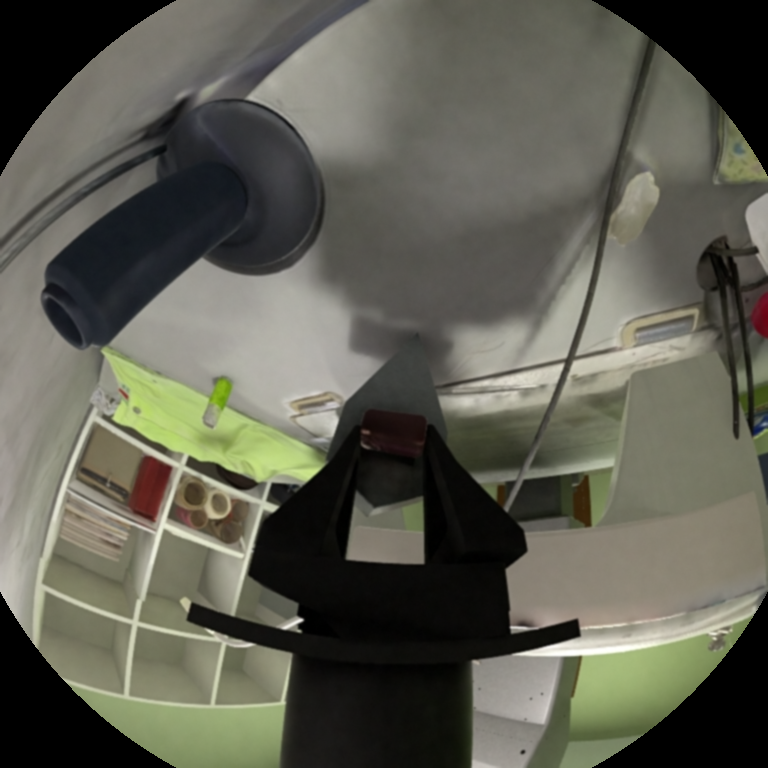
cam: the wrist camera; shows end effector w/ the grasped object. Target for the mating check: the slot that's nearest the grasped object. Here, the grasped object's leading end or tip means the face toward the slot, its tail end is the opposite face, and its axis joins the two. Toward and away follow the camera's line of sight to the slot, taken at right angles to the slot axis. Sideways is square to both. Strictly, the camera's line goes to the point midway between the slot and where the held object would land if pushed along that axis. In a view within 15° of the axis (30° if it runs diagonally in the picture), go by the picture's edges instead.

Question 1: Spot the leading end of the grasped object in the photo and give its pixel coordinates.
(392, 441)

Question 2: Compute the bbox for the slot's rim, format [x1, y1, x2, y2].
[356, 423, 423, 467]

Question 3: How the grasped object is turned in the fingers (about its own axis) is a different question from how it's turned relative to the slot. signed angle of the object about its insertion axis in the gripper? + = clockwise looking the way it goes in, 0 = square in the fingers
+9°

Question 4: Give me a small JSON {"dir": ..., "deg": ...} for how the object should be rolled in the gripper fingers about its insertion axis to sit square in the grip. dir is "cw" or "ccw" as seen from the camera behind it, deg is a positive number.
{"dir": "ccw", "deg": 9}

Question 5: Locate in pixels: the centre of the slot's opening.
(390, 445)

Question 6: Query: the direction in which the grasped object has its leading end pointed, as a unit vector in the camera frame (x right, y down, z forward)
[0.11, 0.55, 0.83]

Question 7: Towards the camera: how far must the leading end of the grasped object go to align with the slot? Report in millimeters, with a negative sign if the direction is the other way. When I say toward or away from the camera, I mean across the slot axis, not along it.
0.4

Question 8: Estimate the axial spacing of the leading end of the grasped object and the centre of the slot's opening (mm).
5.1 mm

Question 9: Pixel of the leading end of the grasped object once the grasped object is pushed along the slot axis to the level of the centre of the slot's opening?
(391, 445)

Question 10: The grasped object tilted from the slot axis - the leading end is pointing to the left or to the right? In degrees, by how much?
Right, 15 degrees

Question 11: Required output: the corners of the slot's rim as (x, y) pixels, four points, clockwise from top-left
(364, 423), (423, 440), (417, 467), (356, 450)

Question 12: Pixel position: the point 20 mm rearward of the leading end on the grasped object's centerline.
(389, 425)

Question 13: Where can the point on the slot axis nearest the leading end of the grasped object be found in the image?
(392, 442)
